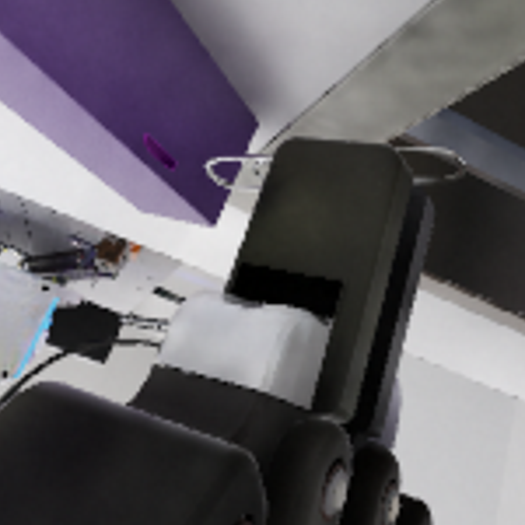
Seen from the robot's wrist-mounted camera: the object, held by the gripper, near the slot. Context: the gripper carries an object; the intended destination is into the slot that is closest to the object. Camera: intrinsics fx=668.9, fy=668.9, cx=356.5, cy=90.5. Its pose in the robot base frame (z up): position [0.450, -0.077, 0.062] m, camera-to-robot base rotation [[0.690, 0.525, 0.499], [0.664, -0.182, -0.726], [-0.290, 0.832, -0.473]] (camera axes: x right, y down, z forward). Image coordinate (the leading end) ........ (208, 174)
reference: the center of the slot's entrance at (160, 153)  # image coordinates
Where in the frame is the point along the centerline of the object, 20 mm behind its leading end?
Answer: (309, 172)
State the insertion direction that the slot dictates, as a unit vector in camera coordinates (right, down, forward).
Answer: [-0.92, -0.12, 0.36]
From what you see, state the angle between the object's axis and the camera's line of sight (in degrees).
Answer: 56.5
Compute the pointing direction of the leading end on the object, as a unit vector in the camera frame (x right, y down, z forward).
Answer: [-0.93, 0.06, 0.35]
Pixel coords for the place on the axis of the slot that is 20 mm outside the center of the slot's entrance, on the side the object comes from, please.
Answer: (253, 170)
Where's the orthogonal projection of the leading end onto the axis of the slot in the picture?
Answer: (210, 163)
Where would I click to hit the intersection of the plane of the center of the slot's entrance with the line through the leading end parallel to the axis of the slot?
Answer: (158, 164)
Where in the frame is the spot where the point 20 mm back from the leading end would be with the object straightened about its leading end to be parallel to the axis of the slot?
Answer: (308, 193)
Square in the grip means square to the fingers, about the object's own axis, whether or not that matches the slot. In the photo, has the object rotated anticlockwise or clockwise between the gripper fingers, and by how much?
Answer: It has rotated 9.7° clockwise between the fingers.
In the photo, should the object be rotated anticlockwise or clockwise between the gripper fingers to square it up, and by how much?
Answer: It should be rotated 9.7° anticlockwise between the fingers.
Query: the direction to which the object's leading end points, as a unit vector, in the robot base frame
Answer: [-0.43, -0.89, 0.15]
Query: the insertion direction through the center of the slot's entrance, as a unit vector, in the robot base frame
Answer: [-0.52, -0.86, 0.00]
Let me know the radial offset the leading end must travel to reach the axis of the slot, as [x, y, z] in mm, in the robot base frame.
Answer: [-0.7, 0.4, -1.8]
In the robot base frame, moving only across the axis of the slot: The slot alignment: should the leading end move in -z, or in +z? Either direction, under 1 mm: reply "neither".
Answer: -z
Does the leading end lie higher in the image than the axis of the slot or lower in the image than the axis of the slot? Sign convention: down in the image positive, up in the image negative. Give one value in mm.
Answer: 2.0
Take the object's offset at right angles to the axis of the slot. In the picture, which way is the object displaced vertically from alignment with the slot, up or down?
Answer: Down
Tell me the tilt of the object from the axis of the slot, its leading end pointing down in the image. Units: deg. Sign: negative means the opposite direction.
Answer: 10.1
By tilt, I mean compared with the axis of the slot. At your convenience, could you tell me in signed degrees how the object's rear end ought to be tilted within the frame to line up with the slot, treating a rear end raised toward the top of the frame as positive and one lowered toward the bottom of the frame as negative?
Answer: -10.1°
